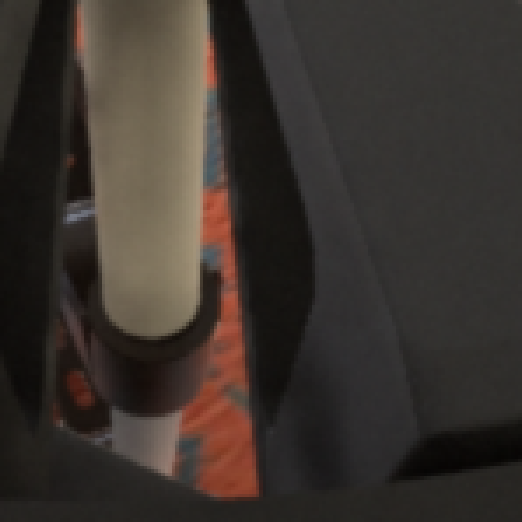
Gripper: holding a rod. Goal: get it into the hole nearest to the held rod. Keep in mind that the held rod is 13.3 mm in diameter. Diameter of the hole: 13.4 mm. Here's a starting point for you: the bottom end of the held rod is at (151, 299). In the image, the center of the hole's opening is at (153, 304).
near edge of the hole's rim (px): (152, 345)
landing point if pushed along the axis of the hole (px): (151, 303)
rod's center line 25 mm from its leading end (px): (148, 210)
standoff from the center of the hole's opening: 1.7 mm
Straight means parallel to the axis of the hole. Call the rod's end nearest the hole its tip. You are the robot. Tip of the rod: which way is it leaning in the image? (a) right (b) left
a
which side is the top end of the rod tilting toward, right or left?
left
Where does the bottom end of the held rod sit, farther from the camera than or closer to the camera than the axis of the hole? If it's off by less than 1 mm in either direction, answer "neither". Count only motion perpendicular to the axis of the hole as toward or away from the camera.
neither
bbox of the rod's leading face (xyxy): [103, 263, 198, 337]
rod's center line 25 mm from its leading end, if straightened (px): (153, 235)
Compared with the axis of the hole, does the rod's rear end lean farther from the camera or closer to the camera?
farther
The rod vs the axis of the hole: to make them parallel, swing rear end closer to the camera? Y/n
yes
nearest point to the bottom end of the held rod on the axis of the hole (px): (154, 300)
